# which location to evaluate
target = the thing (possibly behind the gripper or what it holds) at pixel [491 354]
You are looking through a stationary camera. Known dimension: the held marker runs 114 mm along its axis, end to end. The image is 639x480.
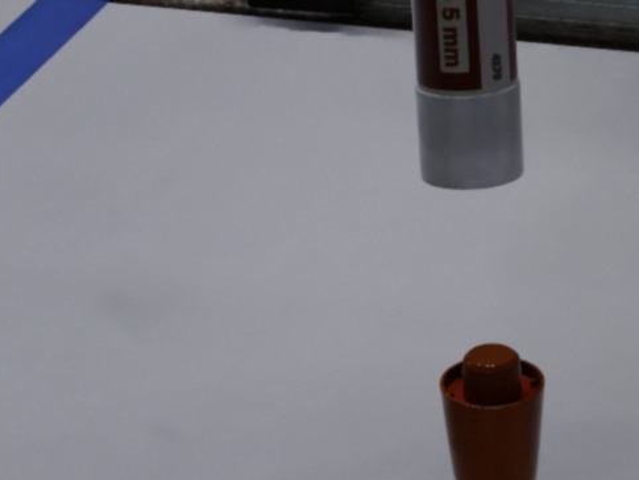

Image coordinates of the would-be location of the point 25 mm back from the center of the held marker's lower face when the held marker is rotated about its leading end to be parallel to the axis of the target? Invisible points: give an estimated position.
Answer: [467, 41]

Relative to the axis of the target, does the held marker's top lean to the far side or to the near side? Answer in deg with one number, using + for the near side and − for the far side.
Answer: -9

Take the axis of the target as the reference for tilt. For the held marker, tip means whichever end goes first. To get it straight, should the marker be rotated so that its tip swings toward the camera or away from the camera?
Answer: Away from the camera

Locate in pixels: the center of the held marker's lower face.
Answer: [472, 174]

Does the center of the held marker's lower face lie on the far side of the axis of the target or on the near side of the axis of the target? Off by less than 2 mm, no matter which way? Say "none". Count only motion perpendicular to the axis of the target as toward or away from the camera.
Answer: none

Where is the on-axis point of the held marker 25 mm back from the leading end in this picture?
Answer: [464, 34]

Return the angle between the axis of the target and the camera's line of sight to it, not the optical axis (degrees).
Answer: 60°

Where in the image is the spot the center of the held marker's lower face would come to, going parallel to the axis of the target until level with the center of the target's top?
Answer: [479, 356]

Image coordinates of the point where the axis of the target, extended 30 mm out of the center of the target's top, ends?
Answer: [485, 204]

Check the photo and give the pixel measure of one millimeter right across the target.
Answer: 5.6

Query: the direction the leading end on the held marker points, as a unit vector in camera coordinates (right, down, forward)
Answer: [0.06, 0.93, 0.36]

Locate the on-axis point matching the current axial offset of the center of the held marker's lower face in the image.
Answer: [484, 172]

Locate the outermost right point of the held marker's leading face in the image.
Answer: [524, 171]

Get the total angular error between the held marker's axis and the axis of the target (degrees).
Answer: 9°
